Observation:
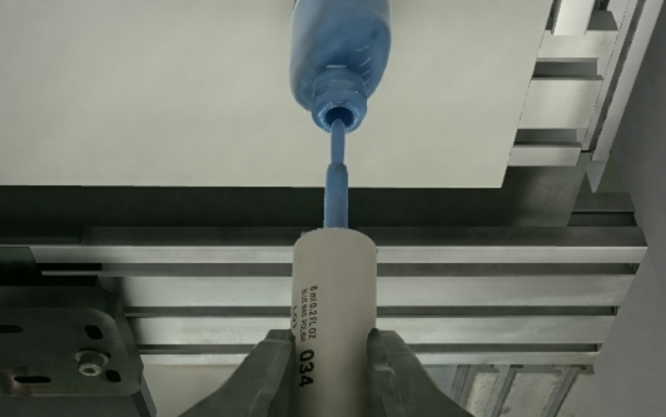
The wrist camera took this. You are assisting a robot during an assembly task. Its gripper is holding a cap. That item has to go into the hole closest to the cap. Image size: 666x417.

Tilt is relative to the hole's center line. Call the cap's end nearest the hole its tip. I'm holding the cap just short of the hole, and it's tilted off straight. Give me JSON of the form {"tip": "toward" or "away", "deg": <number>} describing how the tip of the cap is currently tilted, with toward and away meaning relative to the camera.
{"tip": "toward", "deg": 7}
